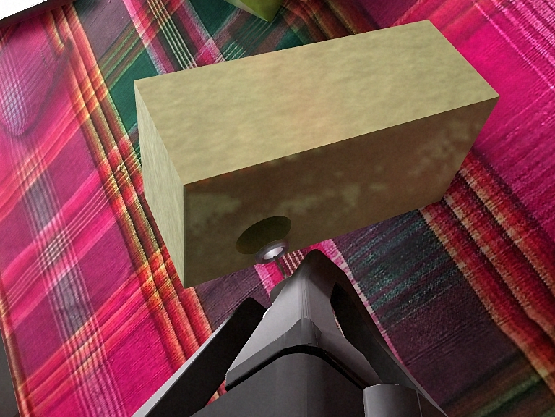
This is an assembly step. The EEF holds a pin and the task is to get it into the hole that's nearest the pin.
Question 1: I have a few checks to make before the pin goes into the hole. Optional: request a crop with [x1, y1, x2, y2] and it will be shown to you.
[190, 180, 320, 310]
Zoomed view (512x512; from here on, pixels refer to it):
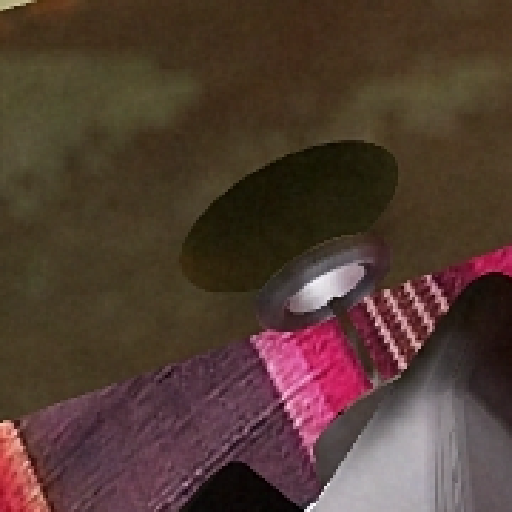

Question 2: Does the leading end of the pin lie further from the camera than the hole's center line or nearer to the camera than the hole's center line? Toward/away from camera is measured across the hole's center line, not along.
further

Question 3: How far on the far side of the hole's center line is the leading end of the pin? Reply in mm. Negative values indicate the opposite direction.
8.1

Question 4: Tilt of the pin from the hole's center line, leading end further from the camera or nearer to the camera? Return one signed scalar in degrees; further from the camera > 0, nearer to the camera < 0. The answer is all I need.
-7

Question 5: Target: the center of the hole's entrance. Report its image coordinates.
(290, 219)

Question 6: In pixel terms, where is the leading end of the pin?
(314, 265)

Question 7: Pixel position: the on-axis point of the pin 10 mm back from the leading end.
(370, 367)

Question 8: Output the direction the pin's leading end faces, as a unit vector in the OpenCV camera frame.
[-0.46, -0.80, 0.39]

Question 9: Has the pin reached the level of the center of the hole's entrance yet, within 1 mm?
yes

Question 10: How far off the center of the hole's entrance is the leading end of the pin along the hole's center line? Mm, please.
0.7 mm

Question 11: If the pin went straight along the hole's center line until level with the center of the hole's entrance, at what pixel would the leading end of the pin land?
(311, 259)

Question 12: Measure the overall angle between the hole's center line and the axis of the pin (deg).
7°
